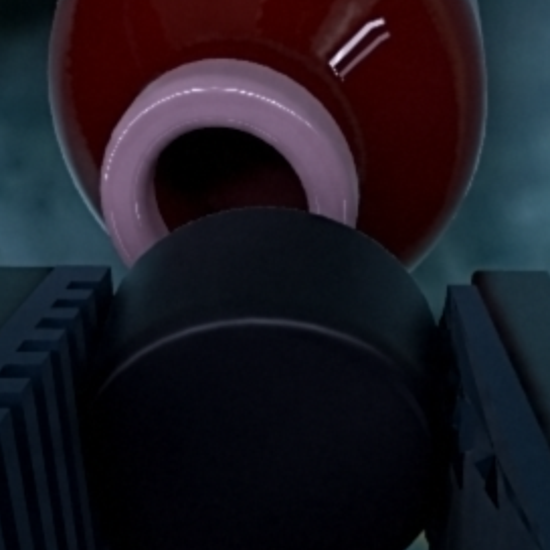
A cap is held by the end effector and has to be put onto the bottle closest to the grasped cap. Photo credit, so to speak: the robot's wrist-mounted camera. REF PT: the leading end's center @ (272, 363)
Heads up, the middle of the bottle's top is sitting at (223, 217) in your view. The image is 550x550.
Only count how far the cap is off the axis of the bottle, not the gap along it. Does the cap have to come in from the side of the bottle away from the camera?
Yes
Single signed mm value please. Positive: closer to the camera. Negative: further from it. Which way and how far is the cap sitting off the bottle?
-3.9
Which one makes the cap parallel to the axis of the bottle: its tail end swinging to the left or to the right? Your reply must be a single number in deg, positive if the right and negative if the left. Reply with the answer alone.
-5
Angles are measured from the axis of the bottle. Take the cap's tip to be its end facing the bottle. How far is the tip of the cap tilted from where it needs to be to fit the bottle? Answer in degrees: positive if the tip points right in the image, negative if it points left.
-5°
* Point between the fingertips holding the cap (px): (273, 415)
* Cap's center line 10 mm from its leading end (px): (265, 442)
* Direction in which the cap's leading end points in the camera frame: [0.01, -0.67, 0.75]
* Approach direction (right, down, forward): [0.09, -0.65, 0.76]
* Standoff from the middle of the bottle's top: 1.27 cm
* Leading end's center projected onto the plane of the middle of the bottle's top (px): (292, 286)
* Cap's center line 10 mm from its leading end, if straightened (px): (254, 440)
